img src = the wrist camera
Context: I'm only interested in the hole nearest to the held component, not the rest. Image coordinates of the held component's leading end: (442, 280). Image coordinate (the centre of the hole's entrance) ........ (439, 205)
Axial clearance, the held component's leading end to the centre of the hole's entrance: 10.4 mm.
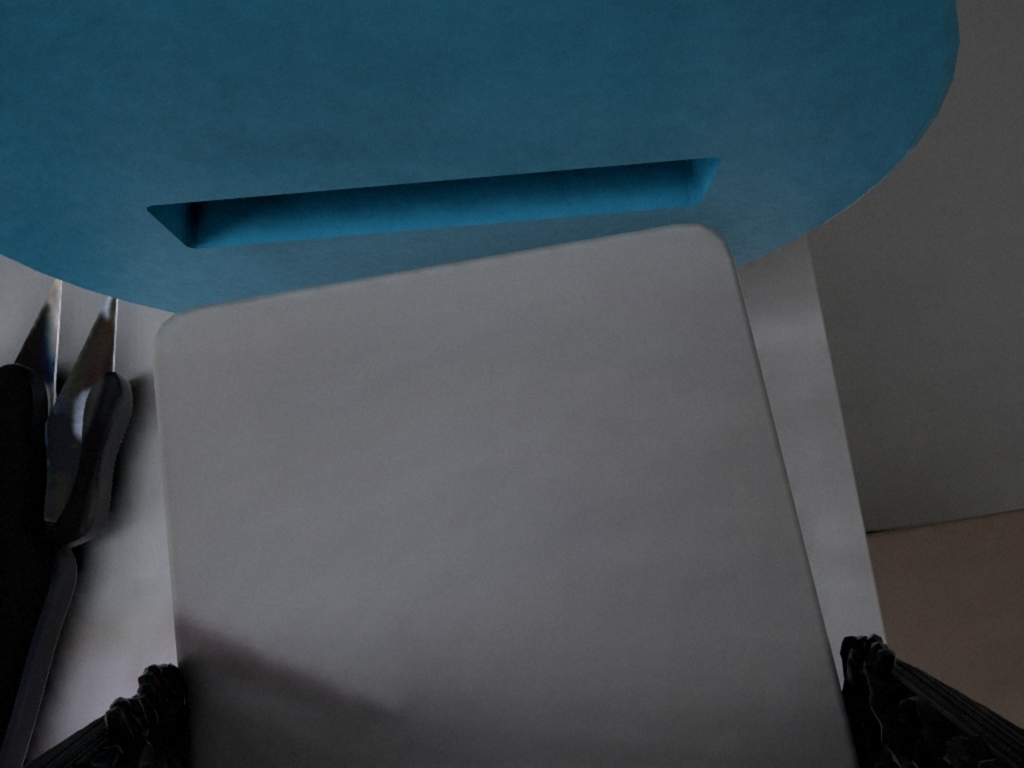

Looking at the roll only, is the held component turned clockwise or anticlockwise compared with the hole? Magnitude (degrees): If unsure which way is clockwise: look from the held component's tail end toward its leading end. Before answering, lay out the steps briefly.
Across its leading end, its midline runs from (180, 326) to (702, 235)
Matched to the hole, that would run from (180, 326) to (701, 236)
So it's rolled about 0°
=> 0°
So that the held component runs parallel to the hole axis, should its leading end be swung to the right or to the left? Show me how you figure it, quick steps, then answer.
Leading end at (442, 280)
50 mm back along its center line: (509, 688)
If it were straight, that would be at (471, 692)
The difference has a component of 38.3 px to the right
At about 8.71 px/mm, that's 38.3 / 8.71 = 4.4 mm
Its tail end leans asin(4.4 / 50) = 5° that way, so its leading end points to the left
=> Right
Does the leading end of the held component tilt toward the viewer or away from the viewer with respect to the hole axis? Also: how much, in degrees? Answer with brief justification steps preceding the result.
Leading end at (442, 280)
50 mm back along its center line: (509, 688)
If it were straight, that would be at (471, 692)
The difference has a component of 1.3 px toward the viewer
At about 1.36 px/mm, that's 1.3 / 1.36 = 1.0 mm
Its tail end leans asin(1.0 / 50) = 1° that way, so its leading end points away from the viewer
=> Away, 1°
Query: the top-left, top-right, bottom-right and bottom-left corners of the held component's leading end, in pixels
(156, 309), (713, 213), (691, 255), (201, 340)
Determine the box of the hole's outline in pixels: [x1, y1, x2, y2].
[142, 156, 723, 249]
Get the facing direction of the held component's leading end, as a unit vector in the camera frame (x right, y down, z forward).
[-0.17, -0.96, 0.22]
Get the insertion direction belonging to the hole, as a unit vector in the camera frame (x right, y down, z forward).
[-0.08, -0.98, 0.20]
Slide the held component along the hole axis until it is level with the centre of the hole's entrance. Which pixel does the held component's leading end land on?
(437, 205)
